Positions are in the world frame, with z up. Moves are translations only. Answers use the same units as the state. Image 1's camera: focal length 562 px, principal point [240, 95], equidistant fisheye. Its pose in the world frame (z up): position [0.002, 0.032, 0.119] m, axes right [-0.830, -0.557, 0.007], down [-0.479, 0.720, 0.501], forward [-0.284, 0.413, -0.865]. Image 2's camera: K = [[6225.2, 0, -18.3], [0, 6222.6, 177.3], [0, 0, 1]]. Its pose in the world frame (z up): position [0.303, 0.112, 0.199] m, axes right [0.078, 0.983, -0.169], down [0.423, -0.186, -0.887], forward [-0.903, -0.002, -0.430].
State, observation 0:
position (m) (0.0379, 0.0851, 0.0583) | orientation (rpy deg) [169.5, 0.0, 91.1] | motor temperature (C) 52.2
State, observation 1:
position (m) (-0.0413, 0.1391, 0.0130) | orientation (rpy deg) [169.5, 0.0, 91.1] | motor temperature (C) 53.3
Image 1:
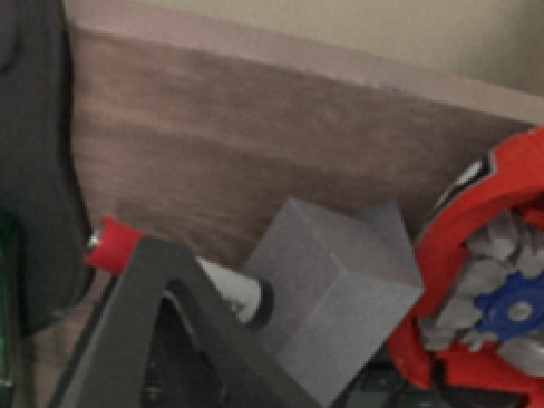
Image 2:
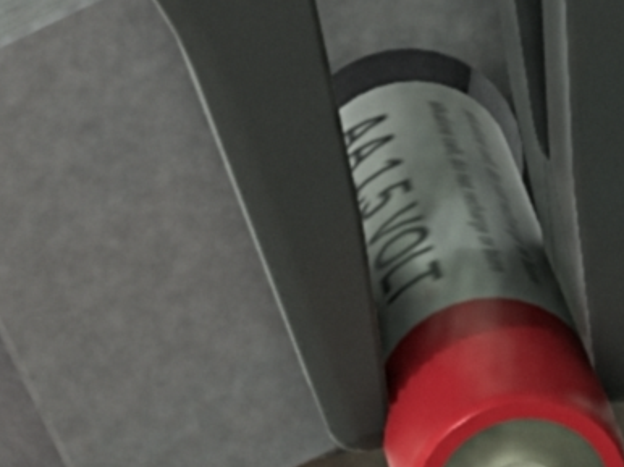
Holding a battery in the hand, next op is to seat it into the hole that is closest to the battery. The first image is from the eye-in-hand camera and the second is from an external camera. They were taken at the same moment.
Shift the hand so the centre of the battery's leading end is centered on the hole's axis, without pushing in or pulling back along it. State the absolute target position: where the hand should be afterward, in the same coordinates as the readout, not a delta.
(-0.0413, 0.1393, 0.0128)
